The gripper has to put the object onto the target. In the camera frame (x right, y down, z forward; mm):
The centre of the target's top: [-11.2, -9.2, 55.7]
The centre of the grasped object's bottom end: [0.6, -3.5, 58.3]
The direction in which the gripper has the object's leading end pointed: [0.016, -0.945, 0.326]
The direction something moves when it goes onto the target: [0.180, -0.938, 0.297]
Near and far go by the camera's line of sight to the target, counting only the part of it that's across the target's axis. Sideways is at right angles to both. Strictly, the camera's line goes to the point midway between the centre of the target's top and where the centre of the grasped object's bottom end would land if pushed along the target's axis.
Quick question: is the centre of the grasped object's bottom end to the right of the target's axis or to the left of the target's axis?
Right

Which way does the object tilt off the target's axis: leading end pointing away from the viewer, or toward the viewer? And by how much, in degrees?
Away, 3 degrees

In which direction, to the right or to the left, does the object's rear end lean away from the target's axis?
Right

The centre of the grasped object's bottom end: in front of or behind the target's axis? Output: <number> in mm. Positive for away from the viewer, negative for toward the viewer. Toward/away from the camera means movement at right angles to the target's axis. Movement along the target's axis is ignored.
2
